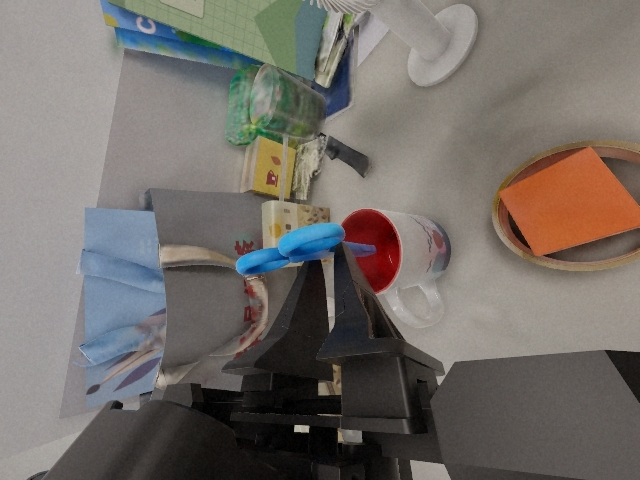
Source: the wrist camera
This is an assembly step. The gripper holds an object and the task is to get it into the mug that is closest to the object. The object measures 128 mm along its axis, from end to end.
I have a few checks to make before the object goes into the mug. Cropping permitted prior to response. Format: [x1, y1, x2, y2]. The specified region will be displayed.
[290, 140, 480, 330]
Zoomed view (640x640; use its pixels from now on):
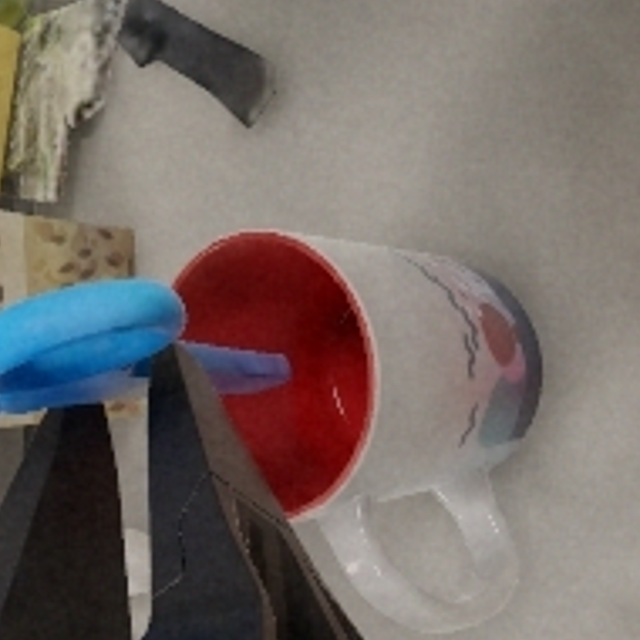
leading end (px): [274, 374]
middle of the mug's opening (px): [245, 376]
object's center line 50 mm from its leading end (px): [183, 373]
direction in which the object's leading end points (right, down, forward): [0.57, 0.05, 0.82]
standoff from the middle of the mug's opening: 0.7 mm
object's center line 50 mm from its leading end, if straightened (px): [133, 380]
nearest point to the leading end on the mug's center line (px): [243, 376]
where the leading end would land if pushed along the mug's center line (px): [276, 374]

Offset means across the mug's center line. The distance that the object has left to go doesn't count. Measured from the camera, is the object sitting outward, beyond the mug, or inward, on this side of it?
Inward

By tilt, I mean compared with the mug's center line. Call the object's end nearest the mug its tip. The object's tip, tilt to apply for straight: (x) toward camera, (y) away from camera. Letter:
x

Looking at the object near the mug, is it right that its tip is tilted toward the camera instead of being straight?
No
